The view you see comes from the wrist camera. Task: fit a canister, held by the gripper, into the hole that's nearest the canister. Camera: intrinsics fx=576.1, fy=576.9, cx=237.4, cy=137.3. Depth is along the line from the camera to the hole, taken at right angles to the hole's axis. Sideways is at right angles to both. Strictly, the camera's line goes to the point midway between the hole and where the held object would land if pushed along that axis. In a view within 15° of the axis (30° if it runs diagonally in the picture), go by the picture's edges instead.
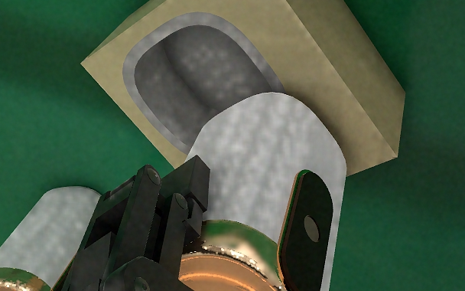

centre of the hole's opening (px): [203, 93]
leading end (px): [271, 153]
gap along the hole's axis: 8 mm
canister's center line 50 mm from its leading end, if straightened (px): [231, 254]
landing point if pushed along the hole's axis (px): [276, 141]
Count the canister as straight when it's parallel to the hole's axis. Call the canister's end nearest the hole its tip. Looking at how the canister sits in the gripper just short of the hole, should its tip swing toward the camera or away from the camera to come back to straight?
Its tip should swing 2° toward the camera.
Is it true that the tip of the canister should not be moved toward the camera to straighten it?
No
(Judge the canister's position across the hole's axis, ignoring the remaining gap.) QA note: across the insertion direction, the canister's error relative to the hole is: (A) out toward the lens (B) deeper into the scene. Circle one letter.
B
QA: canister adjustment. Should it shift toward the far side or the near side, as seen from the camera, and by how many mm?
Near side, 4 mm
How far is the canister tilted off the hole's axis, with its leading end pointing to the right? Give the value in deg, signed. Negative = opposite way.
-2
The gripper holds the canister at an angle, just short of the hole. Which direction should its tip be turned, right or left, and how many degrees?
Right, 2 degrees
